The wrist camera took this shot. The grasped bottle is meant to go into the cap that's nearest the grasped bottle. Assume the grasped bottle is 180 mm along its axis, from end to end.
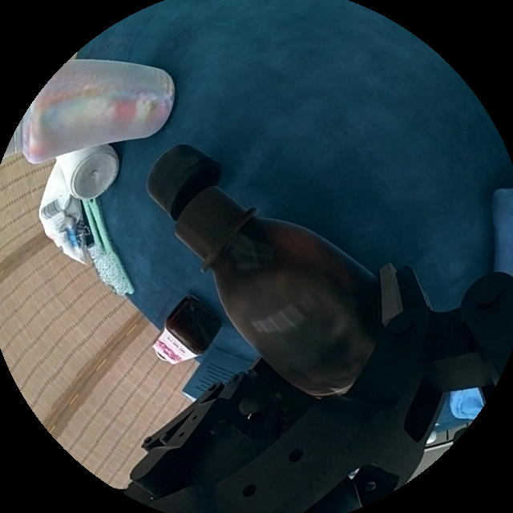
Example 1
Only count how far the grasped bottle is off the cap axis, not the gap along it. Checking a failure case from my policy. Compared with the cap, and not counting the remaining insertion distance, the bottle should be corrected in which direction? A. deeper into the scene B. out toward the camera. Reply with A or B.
A
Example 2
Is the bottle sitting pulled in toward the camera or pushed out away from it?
Pulled in toward the camera, 5 mm.
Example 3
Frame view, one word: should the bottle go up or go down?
up
